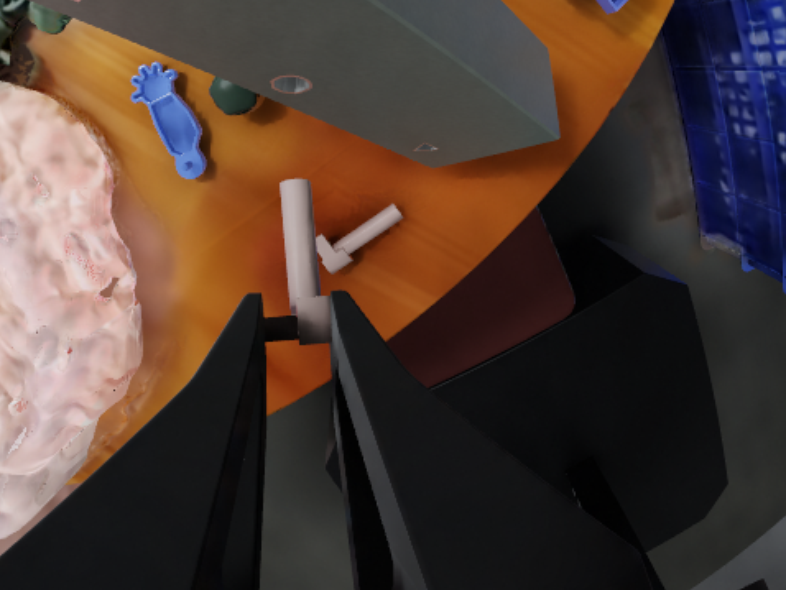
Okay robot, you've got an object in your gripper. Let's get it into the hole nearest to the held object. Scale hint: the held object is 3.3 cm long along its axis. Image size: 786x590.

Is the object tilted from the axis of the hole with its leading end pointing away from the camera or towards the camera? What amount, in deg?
towards, 1°
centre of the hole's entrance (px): [291, 84]
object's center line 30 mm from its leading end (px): [307, 331]
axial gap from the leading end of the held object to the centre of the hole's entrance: 23.1 mm
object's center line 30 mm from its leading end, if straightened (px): [287, 331]

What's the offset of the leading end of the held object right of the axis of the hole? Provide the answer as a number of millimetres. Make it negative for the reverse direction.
+1.9

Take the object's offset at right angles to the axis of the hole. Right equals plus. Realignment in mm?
-1.9 mm

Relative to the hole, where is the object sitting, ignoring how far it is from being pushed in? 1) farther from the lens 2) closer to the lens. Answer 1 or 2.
2

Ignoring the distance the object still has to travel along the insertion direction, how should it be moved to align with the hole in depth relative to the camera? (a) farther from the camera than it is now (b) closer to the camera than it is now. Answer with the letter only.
a

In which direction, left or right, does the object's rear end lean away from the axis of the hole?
right
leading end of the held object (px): [295, 182]
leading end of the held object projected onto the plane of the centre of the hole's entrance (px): [300, 80]
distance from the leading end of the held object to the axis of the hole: 3.1 mm
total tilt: 7°
